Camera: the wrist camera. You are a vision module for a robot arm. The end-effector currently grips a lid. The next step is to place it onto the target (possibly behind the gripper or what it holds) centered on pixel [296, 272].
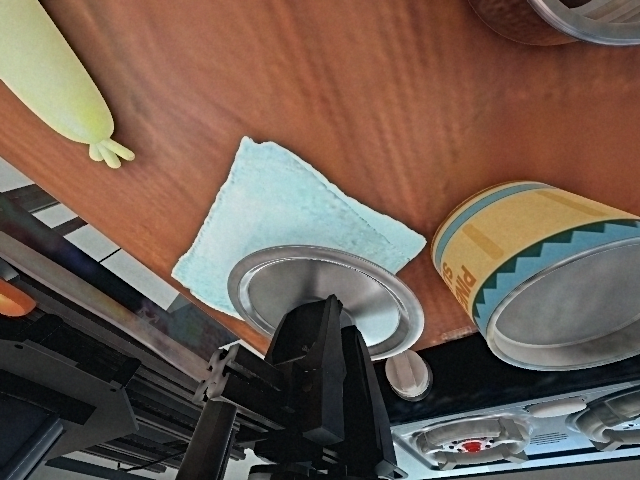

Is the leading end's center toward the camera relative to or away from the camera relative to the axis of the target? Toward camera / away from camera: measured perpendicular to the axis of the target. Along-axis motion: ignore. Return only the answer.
away
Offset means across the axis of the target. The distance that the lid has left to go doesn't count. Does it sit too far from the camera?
Yes.
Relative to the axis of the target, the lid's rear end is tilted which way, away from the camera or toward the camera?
away
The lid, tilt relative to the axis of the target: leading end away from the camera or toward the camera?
toward
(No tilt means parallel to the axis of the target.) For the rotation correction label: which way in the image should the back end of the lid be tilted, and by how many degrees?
Right, 10.0°
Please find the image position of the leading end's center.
[320, 312]
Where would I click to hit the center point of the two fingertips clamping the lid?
[325, 319]
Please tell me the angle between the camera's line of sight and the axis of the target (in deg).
41.5
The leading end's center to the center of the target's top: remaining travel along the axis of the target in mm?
18.8 mm
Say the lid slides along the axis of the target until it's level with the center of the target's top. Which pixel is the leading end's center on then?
[320, 287]
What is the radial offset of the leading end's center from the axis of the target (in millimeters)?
18.3
